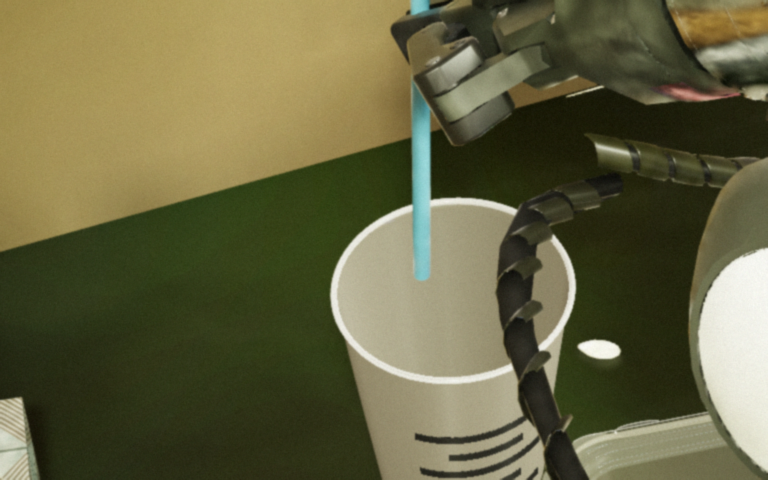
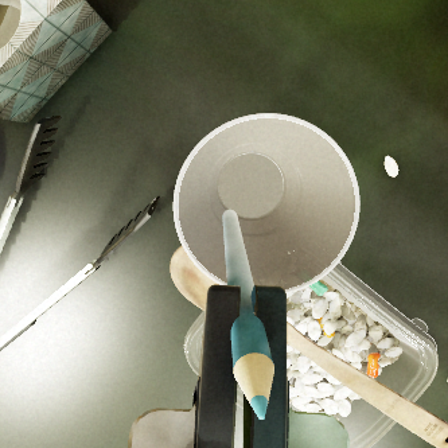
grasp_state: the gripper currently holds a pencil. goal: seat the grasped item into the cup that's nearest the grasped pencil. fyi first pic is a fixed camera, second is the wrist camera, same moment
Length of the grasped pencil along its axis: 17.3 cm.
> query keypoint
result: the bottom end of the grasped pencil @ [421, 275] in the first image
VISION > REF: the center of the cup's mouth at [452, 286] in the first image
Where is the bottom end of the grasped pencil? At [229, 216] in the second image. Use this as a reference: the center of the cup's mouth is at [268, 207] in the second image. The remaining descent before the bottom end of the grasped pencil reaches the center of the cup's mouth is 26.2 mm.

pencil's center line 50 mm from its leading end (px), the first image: [421, 188]
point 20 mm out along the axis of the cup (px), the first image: [450, 252]
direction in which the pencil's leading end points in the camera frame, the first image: [0.01, 0.66, 0.75]
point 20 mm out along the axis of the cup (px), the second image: [271, 211]
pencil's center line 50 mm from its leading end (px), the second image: [233, 238]
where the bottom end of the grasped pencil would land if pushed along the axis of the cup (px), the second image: [229, 210]
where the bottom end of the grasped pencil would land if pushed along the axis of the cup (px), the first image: [425, 319]
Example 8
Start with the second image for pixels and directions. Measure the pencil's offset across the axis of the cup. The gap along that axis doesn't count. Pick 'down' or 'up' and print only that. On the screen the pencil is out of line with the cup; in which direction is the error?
down
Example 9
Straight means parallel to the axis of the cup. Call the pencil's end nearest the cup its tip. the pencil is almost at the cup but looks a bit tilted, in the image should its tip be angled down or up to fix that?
its tip should be angled down.
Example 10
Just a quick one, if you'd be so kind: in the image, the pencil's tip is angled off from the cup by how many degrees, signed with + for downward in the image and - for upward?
-3°
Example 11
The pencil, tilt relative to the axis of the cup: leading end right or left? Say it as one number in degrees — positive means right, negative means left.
-1
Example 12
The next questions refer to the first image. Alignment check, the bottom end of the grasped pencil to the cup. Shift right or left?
right
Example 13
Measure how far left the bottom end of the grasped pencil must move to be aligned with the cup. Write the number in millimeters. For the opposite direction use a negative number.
-12
